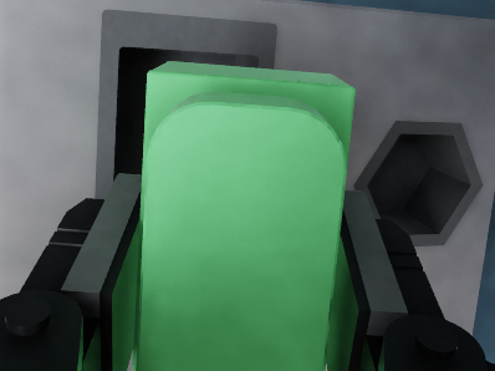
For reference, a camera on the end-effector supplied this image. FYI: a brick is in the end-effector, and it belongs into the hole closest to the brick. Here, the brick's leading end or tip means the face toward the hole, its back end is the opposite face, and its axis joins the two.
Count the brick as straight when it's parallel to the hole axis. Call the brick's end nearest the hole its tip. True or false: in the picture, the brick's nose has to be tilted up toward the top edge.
True
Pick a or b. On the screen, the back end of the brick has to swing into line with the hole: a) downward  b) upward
a
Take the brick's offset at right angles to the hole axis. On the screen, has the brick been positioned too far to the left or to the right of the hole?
It has been positioned too far to the right.
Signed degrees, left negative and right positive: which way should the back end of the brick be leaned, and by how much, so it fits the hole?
+16°
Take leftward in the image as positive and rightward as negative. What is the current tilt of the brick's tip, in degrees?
-16°
